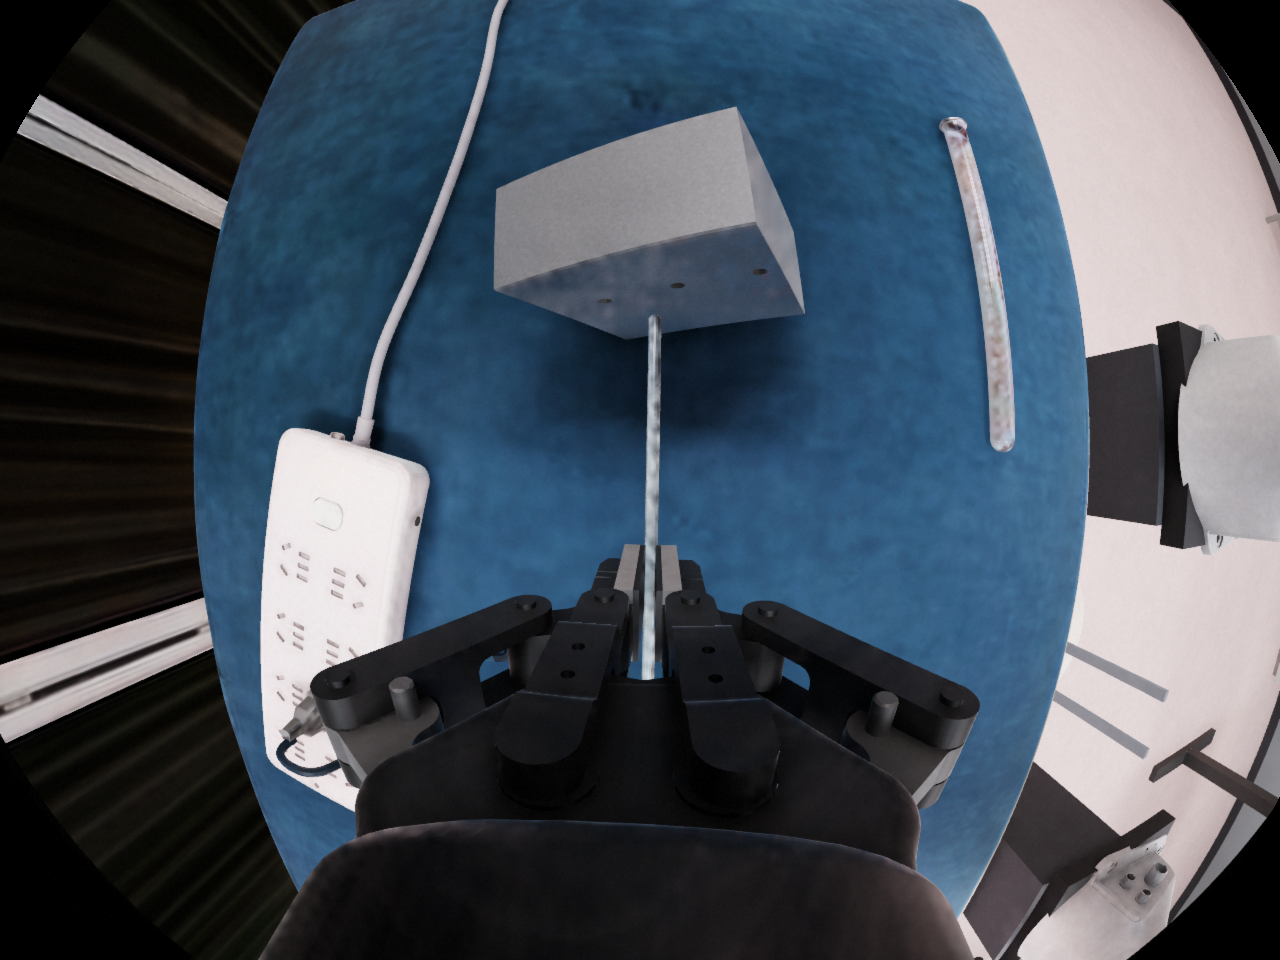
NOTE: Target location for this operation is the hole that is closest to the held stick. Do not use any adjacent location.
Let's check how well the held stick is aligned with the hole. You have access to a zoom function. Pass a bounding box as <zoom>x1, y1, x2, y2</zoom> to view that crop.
<zoom>570, 260, 740, 430</zoom>
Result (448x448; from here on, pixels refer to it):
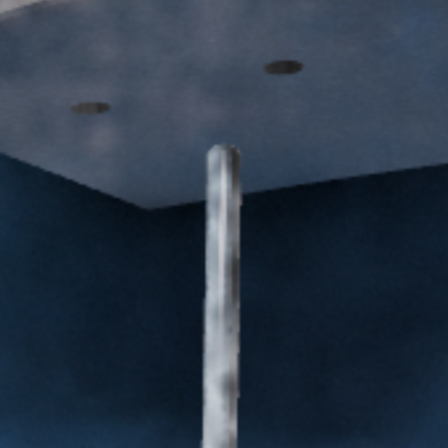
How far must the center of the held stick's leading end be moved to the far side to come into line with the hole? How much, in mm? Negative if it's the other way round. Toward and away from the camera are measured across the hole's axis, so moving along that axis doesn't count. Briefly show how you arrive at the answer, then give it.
Leading end at (224,147), hole at (283,67)
Gap along the axis ≈ 10.0 mm
Pushed straight in, it lands at (219,75)
Its miss has a component of 3.8 px to the far side
Scale that way ≈ 2.54 px/mm
Offset = 3.8 / 2.54 = 1.5 mm
Final answer: -1.5
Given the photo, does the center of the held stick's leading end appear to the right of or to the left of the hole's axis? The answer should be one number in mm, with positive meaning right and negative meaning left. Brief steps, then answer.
Leading end at (224,147), hole at (283,67)
Gap along the axis ≈ 10.0 mm
Pushed straight in, it lands at (219,75)
Its miss has a component of 64.3 px left
Scale that way ≈ 7.72 px/mm
Offset = 64.3 / 7.72 = 8.3 mm
Final answer: -8.3
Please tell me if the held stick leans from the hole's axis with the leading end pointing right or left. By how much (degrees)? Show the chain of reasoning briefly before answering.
Leading end at (224,147)
30 mm back along its center line: (220,373)
If it were straight, that would be at (238,375)
The difference has a component of 17.4 px left
At about 7.98 px/mm, that's 17.4 / 7.98 = 2.2 mm
Its rear end leans asin(2.2 / 30) = 4° that way, so its leading end points right
Final answer: right, 4°
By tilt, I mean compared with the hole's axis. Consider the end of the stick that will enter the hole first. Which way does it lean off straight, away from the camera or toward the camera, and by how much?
Away from the camera, 4°
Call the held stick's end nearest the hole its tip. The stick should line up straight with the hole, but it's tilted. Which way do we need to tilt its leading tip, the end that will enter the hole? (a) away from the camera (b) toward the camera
b
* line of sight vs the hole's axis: 70°
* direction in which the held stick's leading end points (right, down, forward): [0.02, -1.00, 0.01]
